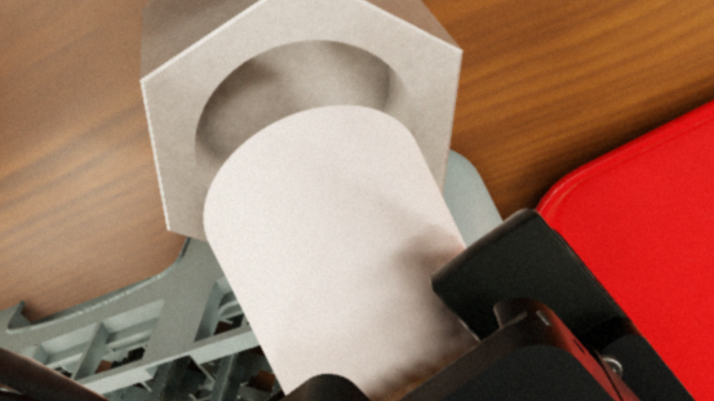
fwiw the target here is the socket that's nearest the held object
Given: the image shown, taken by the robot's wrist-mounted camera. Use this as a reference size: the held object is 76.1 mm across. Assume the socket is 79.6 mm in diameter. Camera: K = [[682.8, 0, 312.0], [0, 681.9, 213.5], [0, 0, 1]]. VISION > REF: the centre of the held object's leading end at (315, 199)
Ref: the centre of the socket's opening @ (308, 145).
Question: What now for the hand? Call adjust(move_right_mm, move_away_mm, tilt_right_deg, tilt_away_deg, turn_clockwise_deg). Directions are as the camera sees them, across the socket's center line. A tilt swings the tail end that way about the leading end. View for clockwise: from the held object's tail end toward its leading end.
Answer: adjust(3.2, -5.6, -6, -8, 0)
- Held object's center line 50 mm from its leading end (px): (371, 314)
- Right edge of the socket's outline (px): (415, 111)
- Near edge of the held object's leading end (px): (289, 113)
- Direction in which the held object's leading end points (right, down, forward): [-0.32, -0.67, 0.67]

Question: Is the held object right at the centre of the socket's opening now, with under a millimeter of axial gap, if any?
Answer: No
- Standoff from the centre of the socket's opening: 23.6 mm
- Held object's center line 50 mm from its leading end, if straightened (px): (348, 306)
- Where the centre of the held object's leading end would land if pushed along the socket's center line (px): (303, 160)
